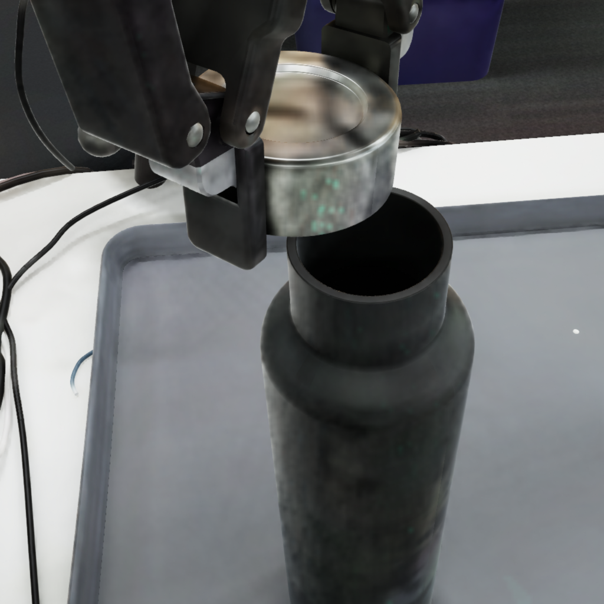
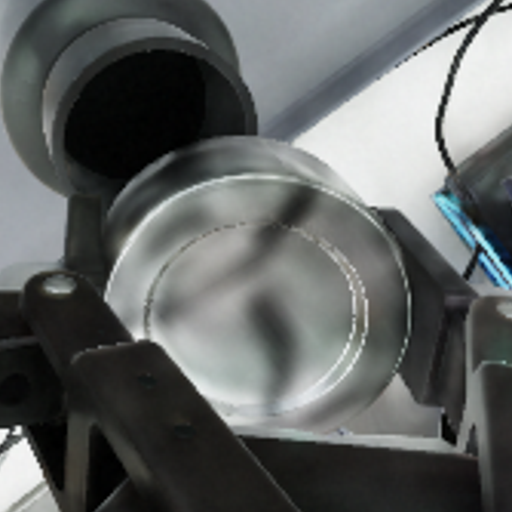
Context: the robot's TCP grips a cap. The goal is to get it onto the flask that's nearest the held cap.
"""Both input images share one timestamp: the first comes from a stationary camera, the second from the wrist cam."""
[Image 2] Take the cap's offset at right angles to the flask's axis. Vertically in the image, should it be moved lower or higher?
Higher
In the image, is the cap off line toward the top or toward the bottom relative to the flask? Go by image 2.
Toward the bottom
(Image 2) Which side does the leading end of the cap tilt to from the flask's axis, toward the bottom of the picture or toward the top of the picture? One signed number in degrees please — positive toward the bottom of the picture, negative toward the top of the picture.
-0.2
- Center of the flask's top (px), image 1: [369, 240]
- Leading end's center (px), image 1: [289, 173]
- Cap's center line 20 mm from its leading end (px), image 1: [292, 109]
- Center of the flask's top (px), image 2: [155, 141]
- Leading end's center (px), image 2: [231, 266]
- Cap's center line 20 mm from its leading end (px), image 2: [250, 316]
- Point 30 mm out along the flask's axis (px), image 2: [189, 187]
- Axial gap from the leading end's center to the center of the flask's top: 26 mm
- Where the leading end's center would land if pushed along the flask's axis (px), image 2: [198, 217]
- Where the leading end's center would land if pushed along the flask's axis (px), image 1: [294, 238]
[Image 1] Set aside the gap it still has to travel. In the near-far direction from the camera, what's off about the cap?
It's too far from the camera.
